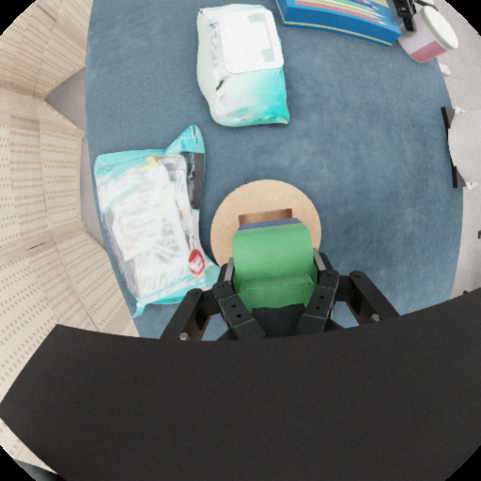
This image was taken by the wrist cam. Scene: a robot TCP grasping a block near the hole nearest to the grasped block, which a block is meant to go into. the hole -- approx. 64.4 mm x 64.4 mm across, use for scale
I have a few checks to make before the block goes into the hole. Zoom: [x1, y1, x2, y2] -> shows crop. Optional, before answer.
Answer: [190, 190, 330, 330]
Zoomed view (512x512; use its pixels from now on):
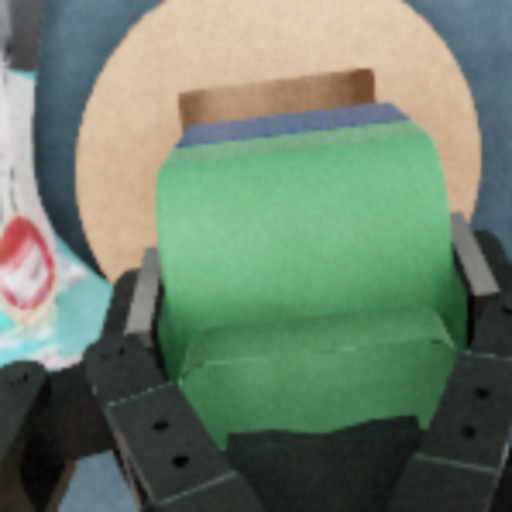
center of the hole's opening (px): (287, 176)
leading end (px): (301, 212)
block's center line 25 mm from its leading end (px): (304, 236)
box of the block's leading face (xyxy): [187, 100, 408, 316]
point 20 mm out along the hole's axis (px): (298, 191)
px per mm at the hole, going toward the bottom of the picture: 3.0
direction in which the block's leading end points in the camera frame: [0.11, -0.22, 0.97]

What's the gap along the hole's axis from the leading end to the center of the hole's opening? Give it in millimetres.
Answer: Can't tell exactly from this far: probably 13 to 41 mm. A closer look would help.
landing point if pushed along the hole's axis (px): (287, 192)
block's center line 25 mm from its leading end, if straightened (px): (319, 238)

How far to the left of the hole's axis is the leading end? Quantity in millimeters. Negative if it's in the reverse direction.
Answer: -0.3

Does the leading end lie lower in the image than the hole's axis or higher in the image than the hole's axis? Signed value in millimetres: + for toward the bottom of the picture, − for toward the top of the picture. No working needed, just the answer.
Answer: 5.5

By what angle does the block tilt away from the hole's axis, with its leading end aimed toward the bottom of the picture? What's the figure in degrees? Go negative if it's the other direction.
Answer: 1
